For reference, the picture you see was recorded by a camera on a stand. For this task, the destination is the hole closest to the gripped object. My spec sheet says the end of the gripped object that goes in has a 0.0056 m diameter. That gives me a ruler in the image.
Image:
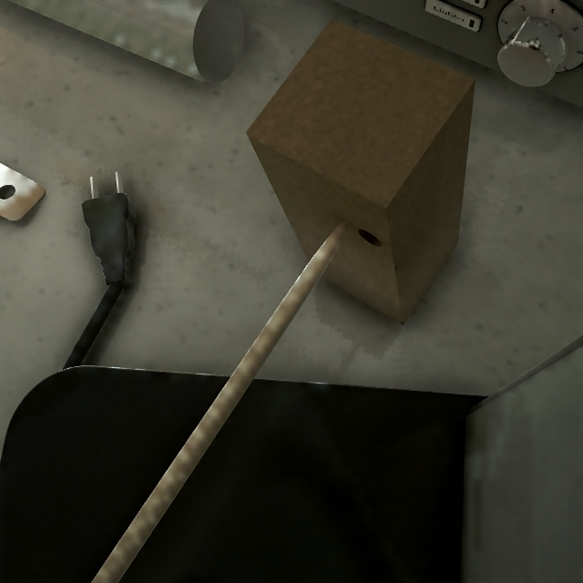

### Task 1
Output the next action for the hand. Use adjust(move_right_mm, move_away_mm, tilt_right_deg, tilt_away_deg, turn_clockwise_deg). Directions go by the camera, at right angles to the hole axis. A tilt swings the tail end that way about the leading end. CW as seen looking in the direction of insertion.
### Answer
adjust(8.5, 1.9, -1, 1, 0)
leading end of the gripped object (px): (345, 223)
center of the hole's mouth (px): (369, 238)
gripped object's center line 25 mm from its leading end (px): (299, 291)
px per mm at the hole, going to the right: 3.3
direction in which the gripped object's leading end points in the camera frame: [0.55, -0.82, 0.18]
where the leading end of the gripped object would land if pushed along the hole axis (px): (347, 220)
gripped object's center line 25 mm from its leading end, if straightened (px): (298, 291)
